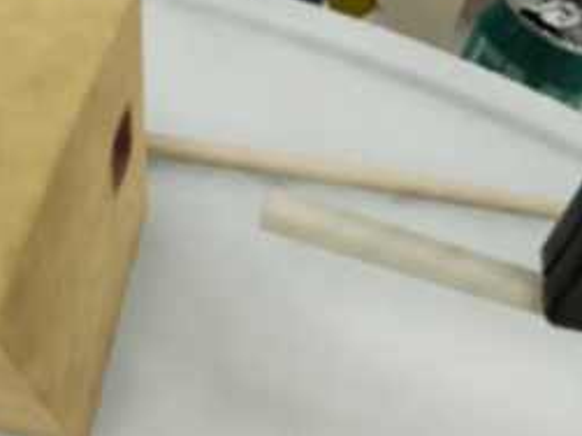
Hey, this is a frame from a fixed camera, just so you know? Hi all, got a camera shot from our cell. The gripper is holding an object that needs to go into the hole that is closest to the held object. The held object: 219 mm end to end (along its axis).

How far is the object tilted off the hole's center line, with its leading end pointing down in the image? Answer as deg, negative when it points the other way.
-8.6
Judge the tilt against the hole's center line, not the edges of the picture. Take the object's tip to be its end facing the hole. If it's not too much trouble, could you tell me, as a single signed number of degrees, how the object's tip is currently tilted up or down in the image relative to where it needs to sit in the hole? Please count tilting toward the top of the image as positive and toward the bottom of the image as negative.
+8.6°
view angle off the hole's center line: 77.9°
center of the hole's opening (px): (122, 149)
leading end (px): (264, 207)
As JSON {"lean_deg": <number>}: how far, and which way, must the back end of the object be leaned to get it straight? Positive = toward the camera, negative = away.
{"lean_deg": -7.3}
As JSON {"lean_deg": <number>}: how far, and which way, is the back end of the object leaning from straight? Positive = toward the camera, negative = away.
{"lean_deg": 7.3}
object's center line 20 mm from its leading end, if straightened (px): (387, 226)
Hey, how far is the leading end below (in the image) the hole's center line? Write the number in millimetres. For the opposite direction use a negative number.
5.3
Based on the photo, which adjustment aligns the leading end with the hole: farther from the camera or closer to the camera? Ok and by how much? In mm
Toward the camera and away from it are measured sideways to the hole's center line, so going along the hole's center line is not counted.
5.6 mm closer
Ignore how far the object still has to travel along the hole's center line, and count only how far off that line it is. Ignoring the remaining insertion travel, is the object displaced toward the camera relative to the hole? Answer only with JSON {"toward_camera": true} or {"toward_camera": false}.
{"toward_camera": false}
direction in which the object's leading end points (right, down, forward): [-0.94, -0.30, 0.16]
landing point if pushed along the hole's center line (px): (124, 185)
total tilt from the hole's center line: 11.2°
